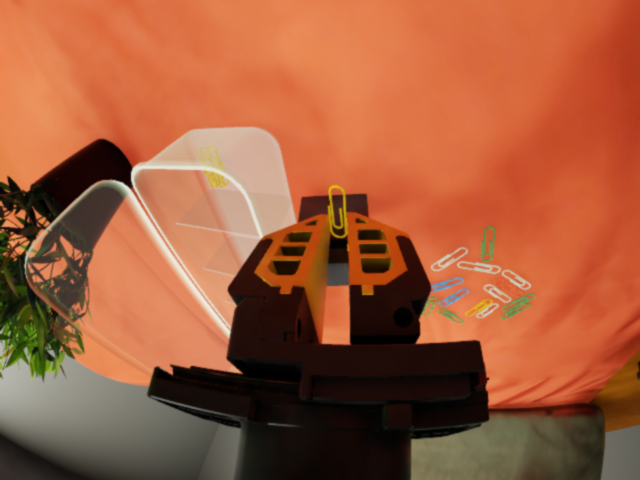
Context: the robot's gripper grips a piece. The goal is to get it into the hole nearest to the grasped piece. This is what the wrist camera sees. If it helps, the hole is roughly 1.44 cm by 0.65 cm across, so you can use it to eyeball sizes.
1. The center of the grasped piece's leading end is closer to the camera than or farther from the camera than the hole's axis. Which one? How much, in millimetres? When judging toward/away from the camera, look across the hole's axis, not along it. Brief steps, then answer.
Leading end at [339, 237], hole at [339, 243]
Gap along the axis ≈ 4.0 mm
Pushed straight in, it lands at [339, 242]
Its miss has a component of 1.1 px farther from the camera
Scale that way ≈ 1.4 px/mm
Offset = 1.1 / 1.4 = 0.8 mm
Answer: 0.8 mm farther
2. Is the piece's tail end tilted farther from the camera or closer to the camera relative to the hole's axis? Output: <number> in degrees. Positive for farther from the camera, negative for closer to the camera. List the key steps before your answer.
If it were straight, the piece would be seen about 43° from end-on
It's seen about 42° from end-on
Its tail end leans 43 - 42 = 1° closer to the camera, so its leading end points farther from the camera
Answer: -1
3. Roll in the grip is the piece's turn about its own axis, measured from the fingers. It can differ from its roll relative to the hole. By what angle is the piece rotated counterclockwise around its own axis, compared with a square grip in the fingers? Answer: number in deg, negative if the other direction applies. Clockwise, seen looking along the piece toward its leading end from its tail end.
-13
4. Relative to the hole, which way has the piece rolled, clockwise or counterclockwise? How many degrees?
15 degrees clockwise
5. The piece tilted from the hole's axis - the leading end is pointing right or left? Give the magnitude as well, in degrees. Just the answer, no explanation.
0 degrees
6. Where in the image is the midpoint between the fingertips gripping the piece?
[338, 223]
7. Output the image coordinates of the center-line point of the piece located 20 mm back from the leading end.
[336, 209]
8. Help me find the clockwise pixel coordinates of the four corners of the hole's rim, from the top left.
[326, 239], [352, 238], [353, 248], [325, 248]
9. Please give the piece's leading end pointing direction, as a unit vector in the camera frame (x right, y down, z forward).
[0.11, 0.66, 0.75]
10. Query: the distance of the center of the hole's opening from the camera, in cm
15.8 cm
